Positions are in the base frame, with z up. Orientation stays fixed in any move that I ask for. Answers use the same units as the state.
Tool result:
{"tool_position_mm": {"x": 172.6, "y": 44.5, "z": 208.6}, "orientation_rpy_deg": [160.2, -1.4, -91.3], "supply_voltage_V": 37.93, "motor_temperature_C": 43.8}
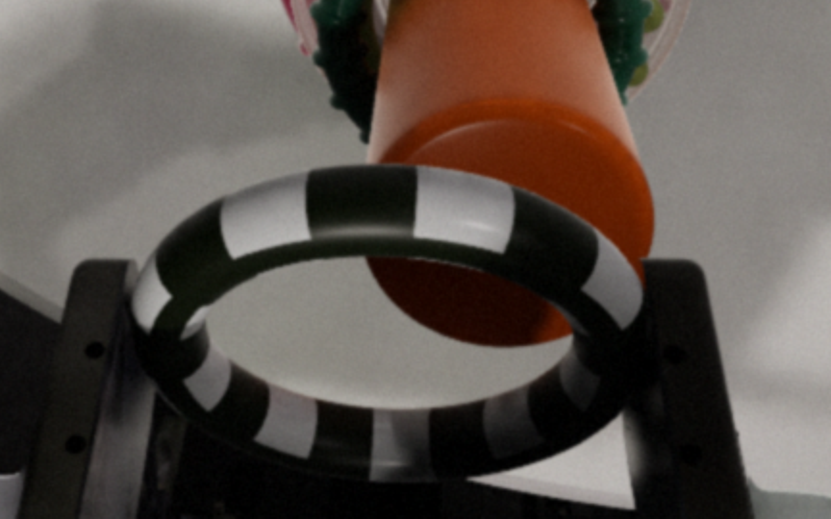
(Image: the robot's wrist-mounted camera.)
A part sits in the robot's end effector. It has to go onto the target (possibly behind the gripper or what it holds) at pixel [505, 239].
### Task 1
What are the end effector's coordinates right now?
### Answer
{"x": 172.6, "y": 44.5, "z": 208.6}
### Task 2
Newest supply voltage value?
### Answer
37.93 V
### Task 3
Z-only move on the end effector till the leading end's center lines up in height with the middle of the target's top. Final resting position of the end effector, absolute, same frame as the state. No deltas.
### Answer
{"x": 172.6, "y": 44.5, "z": 185.5}
